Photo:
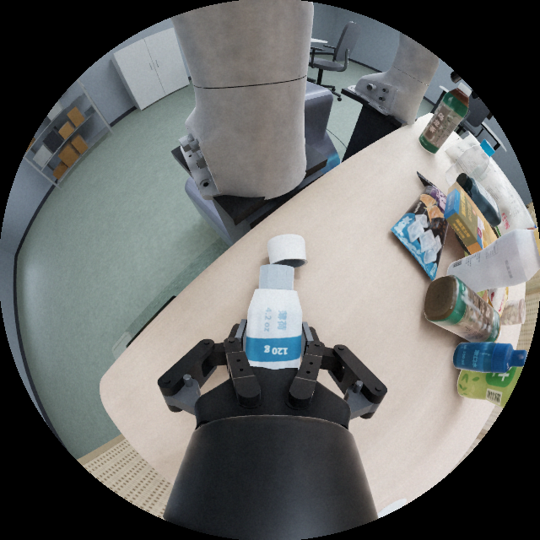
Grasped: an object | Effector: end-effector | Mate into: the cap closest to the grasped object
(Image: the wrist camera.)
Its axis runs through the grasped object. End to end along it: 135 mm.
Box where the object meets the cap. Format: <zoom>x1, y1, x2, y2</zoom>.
<zoom>220, 220, 410, 410</zoom>
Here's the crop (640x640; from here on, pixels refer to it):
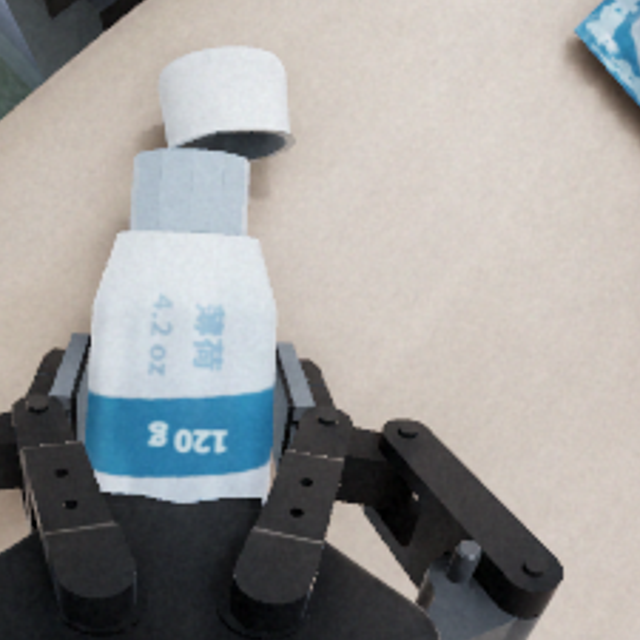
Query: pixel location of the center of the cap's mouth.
(229, 149)
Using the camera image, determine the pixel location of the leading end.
(191, 159)
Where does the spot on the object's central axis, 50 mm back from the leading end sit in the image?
(183, 337)
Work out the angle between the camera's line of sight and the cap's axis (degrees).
74 deg
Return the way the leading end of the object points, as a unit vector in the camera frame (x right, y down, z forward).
[0.05, -0.98, 0.17]
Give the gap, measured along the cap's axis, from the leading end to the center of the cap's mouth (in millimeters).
4.6 mm
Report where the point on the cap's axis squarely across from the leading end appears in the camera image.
(231, 163)
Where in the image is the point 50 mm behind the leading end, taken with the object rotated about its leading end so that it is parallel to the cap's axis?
(208, 337)
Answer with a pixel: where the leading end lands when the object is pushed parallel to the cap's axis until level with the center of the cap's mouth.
(190, 144)
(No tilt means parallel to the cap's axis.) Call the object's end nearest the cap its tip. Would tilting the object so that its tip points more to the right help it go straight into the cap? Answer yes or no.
no
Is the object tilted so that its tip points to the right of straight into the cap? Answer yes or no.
yes
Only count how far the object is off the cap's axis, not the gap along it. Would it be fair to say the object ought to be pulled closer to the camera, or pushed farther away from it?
pushed
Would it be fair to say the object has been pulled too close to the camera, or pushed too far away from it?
pulled
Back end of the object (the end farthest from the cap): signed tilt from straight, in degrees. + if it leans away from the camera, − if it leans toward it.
4°
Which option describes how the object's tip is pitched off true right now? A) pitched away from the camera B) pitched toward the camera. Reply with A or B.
B
